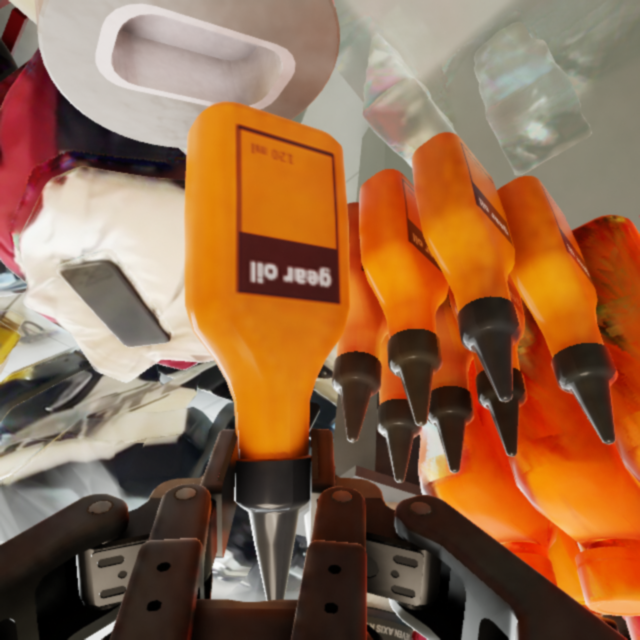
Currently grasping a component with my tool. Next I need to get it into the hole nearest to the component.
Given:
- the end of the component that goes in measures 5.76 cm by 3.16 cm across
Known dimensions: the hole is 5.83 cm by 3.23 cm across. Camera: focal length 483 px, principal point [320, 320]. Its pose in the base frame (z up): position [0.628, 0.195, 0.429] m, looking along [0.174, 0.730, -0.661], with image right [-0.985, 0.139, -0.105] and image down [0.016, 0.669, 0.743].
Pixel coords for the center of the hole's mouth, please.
[201, 67]
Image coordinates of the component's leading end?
[268, 136]
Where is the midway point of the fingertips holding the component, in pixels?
[275, 456]
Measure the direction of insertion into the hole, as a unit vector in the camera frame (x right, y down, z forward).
[-0.20, -0.96, 0.20]
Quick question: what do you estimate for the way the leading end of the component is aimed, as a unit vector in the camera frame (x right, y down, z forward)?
[-0.04, -0.98, 0.20]
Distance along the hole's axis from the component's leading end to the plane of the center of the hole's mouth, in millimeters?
22.7 mm
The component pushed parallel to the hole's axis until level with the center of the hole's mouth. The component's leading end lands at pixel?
[257, 84]
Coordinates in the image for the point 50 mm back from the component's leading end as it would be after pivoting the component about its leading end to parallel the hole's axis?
[293, 261]
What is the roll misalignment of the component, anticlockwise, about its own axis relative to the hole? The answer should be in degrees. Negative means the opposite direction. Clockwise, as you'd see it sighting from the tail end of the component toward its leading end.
+1
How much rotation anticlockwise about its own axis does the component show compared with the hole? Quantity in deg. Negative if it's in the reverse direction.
+1
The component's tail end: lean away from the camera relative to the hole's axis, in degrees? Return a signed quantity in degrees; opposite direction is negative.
+1
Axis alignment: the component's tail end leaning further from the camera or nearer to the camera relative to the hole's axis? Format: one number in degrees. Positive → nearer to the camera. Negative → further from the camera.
-1
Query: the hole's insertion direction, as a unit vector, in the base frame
[0.22, -0.52, -0.82]
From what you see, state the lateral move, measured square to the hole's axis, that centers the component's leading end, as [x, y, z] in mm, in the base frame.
[15.2, -12.2, 11.8]
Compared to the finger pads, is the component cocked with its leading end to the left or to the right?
left
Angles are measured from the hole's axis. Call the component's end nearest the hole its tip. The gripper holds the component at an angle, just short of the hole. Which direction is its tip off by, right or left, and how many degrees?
Right, 10 degrees
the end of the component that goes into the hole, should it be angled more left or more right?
left
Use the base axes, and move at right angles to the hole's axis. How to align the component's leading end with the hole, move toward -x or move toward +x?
+x
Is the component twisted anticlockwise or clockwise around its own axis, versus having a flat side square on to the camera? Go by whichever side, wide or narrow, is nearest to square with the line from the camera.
clockwise
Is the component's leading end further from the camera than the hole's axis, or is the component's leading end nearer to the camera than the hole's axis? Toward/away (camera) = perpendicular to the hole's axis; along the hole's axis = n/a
further
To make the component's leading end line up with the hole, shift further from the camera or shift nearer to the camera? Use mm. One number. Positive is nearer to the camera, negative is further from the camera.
+12.7
